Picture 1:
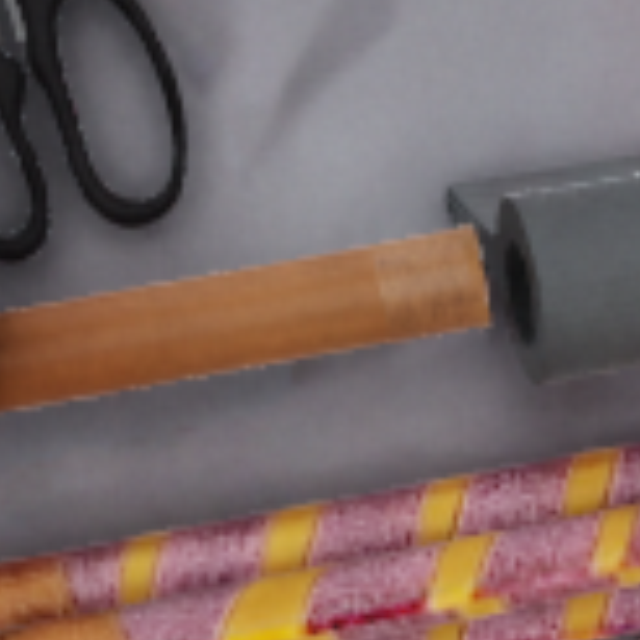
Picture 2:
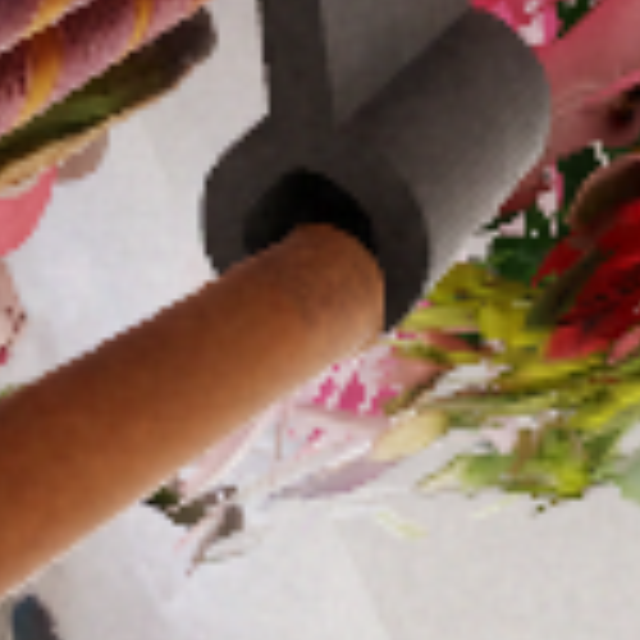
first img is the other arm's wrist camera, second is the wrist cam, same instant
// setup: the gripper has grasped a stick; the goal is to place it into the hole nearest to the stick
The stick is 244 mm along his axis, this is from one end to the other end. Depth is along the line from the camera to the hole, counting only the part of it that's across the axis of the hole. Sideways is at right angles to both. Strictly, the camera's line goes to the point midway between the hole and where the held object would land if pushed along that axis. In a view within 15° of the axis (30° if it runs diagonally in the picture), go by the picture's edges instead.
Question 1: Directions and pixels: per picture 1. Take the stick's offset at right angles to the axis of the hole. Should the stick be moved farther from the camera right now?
Yes

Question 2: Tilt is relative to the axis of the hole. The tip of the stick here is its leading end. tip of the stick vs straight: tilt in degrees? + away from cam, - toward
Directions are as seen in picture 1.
-9°

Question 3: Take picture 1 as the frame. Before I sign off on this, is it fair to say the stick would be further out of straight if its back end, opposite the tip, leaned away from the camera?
Yes

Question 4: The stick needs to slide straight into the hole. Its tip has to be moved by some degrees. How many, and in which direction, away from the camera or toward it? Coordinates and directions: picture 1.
9 degrees, away from the camera.

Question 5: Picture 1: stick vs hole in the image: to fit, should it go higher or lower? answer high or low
low

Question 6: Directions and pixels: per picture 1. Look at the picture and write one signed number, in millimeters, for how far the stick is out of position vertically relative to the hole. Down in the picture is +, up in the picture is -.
-4.3 mm
